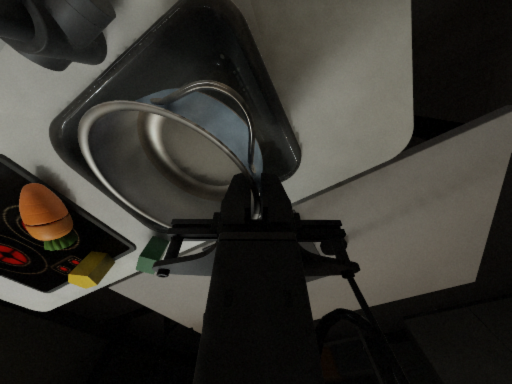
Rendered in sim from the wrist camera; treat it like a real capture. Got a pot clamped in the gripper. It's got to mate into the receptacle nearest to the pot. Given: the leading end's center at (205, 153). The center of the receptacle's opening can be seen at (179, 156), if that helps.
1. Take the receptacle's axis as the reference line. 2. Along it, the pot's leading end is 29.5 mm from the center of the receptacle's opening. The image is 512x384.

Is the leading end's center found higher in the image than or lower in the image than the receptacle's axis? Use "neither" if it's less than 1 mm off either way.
higher

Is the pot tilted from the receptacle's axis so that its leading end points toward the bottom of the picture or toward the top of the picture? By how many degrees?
14 degrees up

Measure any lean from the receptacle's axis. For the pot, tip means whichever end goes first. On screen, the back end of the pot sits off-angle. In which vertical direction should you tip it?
Up
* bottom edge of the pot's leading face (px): (216, 190)
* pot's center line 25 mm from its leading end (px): (193, 170)
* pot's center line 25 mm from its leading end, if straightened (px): (198, 164)
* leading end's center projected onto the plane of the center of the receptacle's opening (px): (212, 144)
